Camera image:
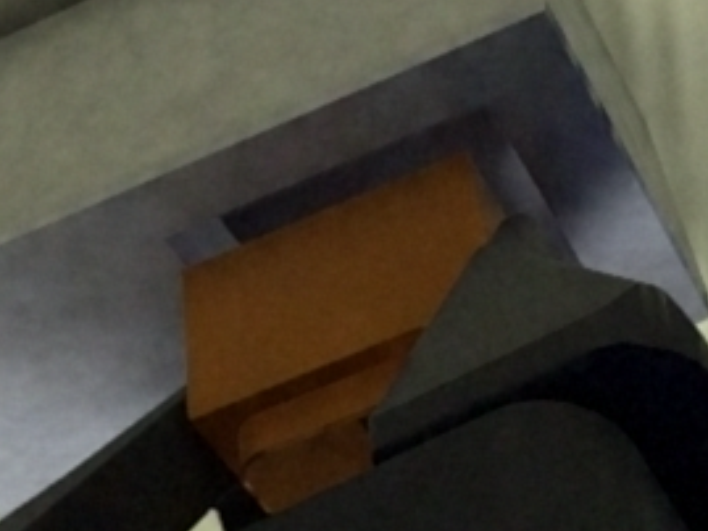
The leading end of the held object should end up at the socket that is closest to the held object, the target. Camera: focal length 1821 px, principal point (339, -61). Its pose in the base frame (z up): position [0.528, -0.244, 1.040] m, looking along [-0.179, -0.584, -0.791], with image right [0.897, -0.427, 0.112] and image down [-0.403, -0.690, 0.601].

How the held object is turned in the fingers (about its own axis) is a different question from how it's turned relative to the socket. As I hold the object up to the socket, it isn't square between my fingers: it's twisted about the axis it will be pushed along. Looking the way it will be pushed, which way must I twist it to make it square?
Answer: Counterclockwise
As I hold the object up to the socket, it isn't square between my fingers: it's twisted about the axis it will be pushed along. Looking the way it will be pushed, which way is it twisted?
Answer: Clockwise
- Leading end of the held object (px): (386, 306)
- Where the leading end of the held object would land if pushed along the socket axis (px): (384, 293)
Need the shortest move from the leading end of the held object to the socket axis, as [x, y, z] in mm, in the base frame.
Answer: [2.1, 1.8, 0.0]
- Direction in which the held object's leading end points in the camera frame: [-0.11, -0.58, 0.81]
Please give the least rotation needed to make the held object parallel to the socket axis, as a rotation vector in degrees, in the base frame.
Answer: [2, 0, 0]
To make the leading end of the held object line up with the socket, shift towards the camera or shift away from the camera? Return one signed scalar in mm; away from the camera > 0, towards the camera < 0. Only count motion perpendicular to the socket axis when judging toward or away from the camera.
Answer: -2.3
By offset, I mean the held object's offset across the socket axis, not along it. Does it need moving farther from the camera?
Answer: No.
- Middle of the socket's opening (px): (395, 276)
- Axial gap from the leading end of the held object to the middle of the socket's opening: 1.7 mm
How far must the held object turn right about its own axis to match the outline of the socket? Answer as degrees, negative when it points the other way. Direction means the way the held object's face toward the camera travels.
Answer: 0
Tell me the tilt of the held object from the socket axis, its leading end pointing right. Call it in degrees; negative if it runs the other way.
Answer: 0
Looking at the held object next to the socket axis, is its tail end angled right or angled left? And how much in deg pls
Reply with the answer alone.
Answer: 0 degrees
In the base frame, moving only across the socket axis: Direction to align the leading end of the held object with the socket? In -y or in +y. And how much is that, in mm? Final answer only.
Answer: +y, 1.8 mm
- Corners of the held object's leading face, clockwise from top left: (180, 269), (466, 149), (579, 340), (316, 444)
